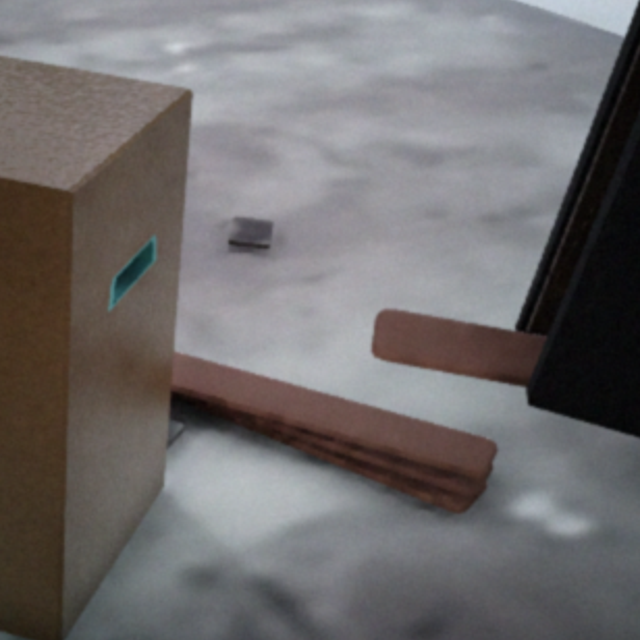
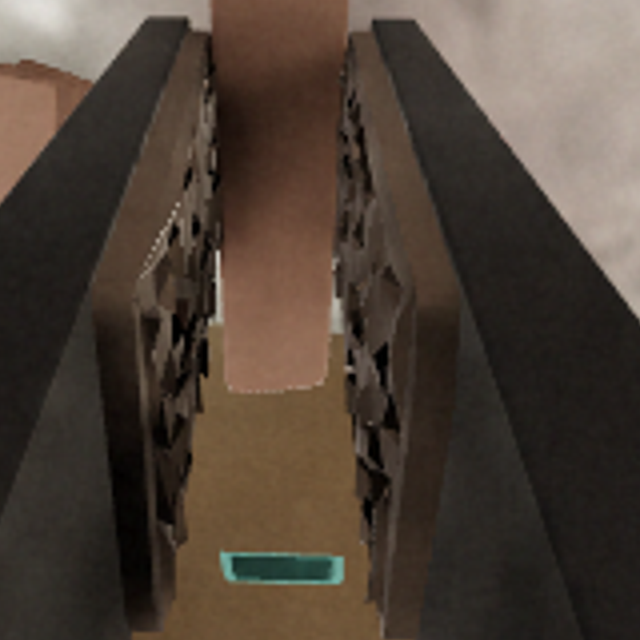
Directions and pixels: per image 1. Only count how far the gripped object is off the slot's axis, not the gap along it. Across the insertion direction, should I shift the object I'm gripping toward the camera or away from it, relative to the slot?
I should shift it toward the camera.
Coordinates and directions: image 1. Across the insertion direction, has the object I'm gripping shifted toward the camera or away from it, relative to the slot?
It has shifted away from the camera.
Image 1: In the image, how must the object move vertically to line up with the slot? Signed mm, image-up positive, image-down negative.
+1.1 mm
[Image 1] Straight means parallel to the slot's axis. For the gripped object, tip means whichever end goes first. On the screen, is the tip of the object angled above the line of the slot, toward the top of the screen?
No
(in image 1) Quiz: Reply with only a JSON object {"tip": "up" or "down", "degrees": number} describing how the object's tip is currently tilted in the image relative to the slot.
{"tip": "down", "degrees": 1.6}
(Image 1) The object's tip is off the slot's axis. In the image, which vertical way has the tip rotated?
Down
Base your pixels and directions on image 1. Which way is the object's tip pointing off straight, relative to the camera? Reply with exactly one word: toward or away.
toward
